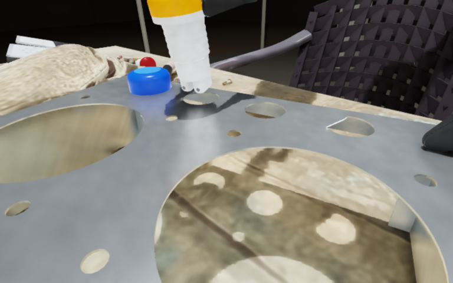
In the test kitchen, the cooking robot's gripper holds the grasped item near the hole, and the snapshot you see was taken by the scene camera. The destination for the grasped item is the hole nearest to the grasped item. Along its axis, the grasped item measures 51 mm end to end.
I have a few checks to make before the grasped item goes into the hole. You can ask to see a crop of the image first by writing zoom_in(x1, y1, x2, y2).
zoom_in(150, 0, 310, 160)
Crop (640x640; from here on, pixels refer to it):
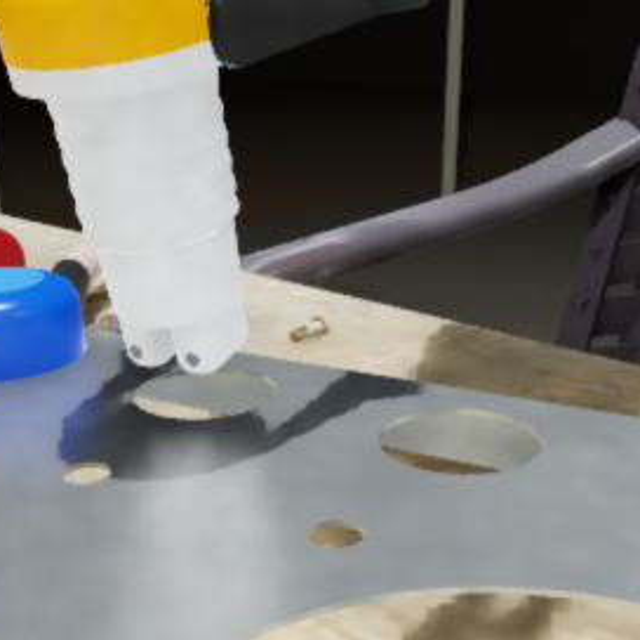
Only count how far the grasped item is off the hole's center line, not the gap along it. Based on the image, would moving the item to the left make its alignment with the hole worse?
Yes
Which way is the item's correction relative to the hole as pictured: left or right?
Right
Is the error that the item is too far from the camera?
No
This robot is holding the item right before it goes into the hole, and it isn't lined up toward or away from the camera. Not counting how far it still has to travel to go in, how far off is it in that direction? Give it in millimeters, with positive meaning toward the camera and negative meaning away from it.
+6 mm
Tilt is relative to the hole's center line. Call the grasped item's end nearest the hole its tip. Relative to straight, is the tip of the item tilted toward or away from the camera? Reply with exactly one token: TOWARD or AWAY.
AWAY
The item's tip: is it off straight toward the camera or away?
Away, by 7.8°.
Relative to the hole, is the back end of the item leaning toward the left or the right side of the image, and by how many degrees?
Toward the left side, 6.8 degrees
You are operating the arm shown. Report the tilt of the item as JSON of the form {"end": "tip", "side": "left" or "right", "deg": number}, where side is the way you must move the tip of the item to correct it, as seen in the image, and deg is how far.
{"end": "tip", "side": "left", "deg": 6.8}
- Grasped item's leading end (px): (191, 356)
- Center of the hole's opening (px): (205, 391)
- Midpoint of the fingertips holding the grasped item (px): (104, 31)
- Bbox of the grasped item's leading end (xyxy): [129, 333, 253, 382]
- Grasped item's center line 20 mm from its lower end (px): (160, 215)
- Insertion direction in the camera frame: [0.03, 0.86, 0.51]
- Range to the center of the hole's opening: 15.3 cm
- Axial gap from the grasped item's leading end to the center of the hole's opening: 8 mm
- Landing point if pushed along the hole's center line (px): (195, 407)
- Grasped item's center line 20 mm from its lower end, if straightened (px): (178, 207)
